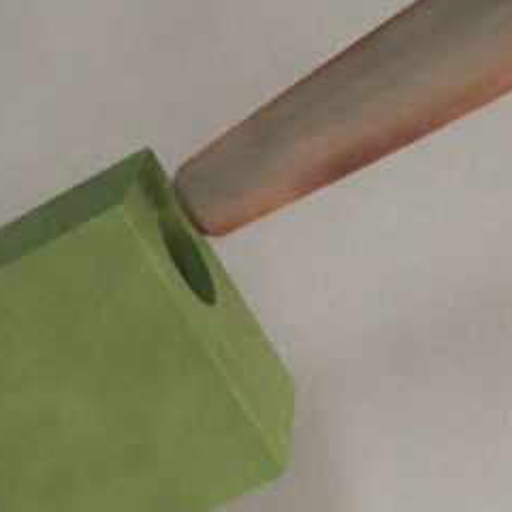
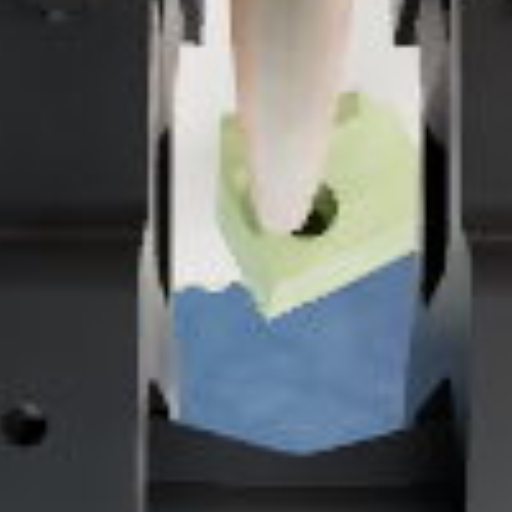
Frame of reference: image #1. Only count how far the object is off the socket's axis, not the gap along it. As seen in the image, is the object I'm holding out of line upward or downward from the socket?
upward

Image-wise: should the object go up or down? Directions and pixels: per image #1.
Down

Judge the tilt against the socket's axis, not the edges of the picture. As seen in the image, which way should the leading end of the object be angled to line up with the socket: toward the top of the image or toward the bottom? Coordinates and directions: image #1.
top

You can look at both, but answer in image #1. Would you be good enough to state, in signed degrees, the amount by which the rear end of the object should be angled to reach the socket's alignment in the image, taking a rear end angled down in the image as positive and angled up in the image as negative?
+2°

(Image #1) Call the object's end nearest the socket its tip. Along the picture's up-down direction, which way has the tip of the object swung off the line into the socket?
Downward

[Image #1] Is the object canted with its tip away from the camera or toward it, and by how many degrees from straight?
Tip toward the camera, 4°

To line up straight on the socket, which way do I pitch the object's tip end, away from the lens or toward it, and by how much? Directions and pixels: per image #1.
Away from the lens, 4°
